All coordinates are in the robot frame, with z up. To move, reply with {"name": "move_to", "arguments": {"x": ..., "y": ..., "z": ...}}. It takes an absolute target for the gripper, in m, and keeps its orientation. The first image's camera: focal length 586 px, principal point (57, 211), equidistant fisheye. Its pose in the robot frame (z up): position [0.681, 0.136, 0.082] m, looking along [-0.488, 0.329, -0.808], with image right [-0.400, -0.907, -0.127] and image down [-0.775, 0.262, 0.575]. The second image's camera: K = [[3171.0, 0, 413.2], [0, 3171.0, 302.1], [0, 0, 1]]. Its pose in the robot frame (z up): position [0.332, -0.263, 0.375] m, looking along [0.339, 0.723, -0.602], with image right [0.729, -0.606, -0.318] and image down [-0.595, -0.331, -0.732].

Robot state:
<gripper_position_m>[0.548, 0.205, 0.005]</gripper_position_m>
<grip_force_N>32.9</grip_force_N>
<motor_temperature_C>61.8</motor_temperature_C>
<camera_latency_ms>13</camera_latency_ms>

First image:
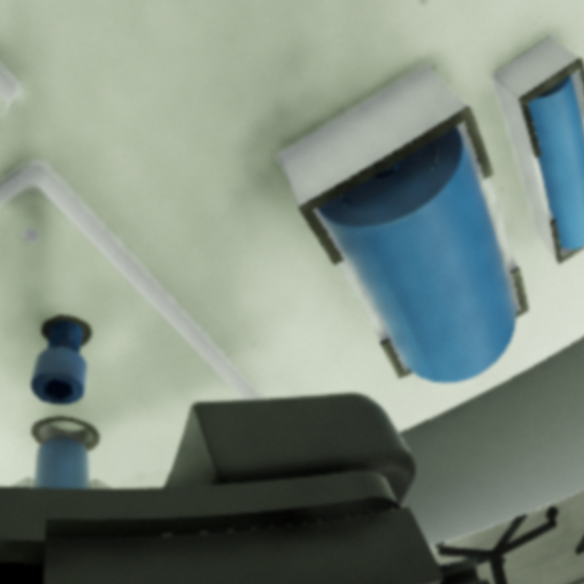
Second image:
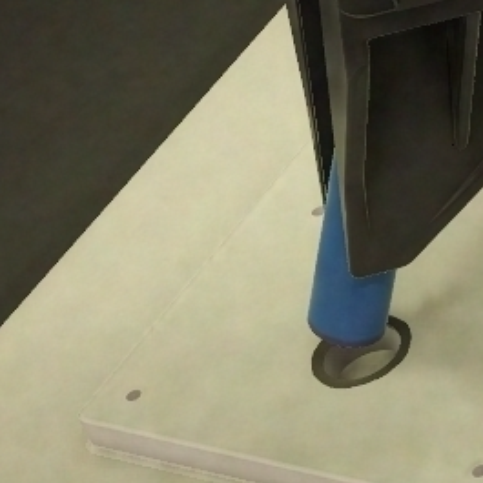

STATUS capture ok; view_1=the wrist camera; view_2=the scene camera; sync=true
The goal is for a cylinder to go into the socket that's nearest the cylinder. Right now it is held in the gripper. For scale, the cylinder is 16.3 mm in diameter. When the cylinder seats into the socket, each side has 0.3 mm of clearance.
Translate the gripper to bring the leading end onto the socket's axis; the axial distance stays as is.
{"name": "move_to", "arguments": {"x": 0.548, "y": 0.205, "z": 0.005}}
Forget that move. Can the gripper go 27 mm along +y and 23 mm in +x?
{"name": "move_to", "arguments": {"x": 0.571, "y": 0.232, "z": 0.005}}
